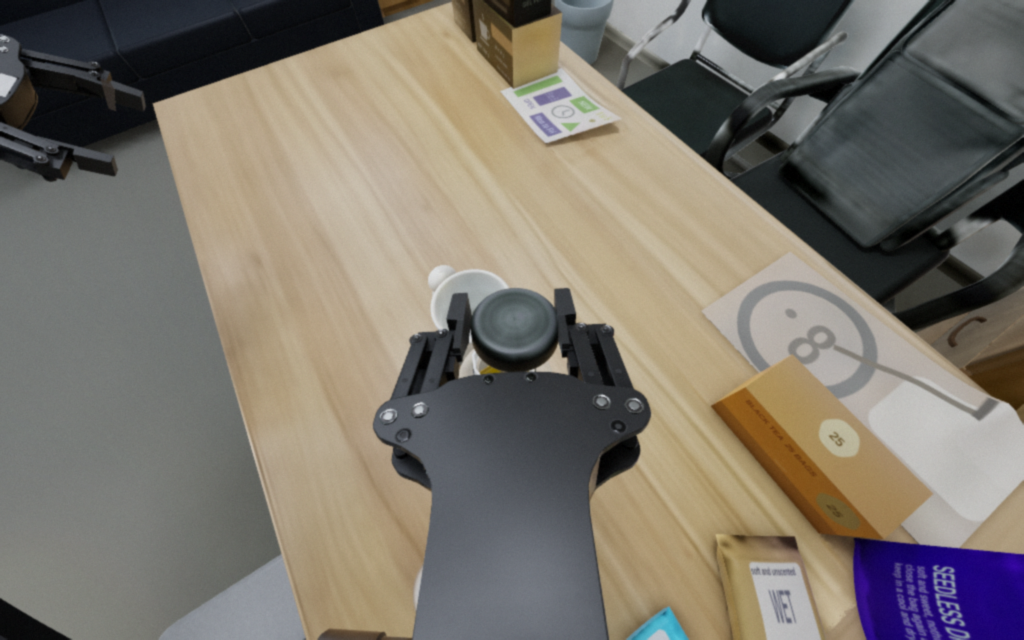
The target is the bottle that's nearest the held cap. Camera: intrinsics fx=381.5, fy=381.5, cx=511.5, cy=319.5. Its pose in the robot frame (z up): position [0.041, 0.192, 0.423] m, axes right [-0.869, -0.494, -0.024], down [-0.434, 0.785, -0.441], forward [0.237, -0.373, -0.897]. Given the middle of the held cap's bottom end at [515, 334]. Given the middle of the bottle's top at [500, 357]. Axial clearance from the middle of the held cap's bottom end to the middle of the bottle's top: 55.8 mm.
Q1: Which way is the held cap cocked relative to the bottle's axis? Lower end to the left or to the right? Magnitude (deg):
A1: Left, 1°
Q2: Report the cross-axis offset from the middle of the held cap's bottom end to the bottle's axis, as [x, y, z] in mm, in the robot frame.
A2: [13.1, -3.1, 0.0]
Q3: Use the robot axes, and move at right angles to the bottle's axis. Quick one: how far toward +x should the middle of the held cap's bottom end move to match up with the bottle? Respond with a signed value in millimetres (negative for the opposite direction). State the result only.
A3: 13.1
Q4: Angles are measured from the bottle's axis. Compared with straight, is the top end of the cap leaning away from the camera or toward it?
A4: Away
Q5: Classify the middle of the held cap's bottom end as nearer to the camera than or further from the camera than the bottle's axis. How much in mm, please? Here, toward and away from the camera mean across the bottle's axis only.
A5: Nearer, 10.1 mm
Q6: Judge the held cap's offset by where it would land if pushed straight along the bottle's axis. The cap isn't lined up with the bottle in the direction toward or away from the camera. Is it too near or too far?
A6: Too near
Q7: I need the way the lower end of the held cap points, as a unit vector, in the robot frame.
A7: [-0.08, 0.15, -0.99]
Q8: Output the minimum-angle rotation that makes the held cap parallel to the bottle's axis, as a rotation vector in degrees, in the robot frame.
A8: [-9, -5, 0]
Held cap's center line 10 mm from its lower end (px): [514, 322]
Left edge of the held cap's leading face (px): [471, 338]
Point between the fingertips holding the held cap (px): [511, 306]
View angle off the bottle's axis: 21°
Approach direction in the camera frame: [0.02, 0.44, 0.90]
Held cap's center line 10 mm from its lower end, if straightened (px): [514, 325]
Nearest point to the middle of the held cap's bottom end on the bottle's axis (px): [494, 317]
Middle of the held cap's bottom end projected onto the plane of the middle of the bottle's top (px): [516, 372]
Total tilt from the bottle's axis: 10°
